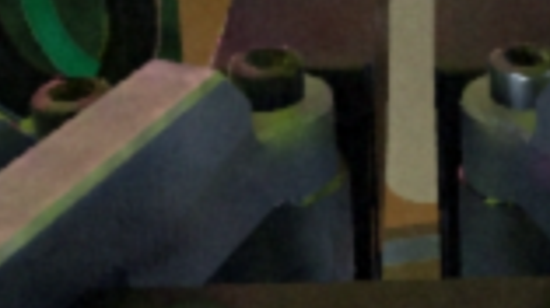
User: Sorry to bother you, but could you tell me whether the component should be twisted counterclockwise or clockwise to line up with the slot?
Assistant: Counterclockwise

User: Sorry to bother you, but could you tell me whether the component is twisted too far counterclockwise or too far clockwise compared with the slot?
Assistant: Clockwise

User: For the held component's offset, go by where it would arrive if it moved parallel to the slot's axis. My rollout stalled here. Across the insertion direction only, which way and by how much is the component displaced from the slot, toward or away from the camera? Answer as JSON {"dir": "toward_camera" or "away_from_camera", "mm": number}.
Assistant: {"dir": "away_from_camera", "mm": 2}

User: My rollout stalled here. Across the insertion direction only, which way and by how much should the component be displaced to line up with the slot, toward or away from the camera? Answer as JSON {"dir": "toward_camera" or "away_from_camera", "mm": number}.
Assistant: {"dir": "toward_camera", "mm": 2}

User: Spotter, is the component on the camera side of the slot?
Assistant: No

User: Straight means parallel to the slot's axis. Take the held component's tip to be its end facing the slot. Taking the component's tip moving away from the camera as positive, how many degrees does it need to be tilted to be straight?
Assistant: 3°
